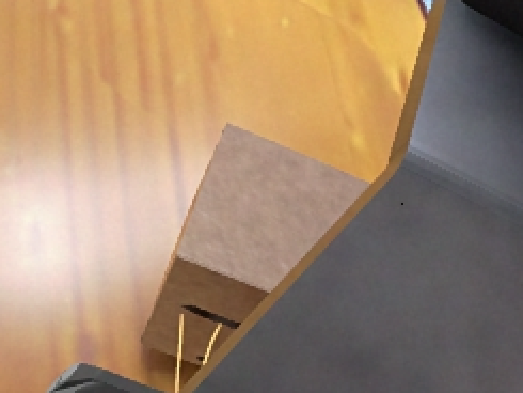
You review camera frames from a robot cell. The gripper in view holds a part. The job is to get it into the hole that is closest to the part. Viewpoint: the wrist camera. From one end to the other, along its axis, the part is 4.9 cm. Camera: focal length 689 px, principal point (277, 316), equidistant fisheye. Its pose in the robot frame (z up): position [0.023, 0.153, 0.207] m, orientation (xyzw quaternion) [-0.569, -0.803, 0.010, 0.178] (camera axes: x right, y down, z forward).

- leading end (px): (224, 324)
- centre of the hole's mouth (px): (225, 321)
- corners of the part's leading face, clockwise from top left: (182, 314), (266, 333), (266, 335), (182, 316)
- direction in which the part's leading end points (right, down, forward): [0.17, -0.78, 0.60]
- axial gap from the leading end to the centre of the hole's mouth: 1 mm
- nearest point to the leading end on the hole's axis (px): (224, 325)
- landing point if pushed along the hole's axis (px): (225, 320)
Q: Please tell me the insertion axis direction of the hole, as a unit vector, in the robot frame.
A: [-0.97, 0.00, -0.24]
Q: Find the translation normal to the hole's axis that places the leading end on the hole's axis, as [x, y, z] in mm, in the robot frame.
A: [0.1, 0.0, -0.4]
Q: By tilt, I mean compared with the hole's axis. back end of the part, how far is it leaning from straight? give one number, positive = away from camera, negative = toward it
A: -6°
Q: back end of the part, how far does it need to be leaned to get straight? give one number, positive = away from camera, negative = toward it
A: +6°
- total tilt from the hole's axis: 6 deg
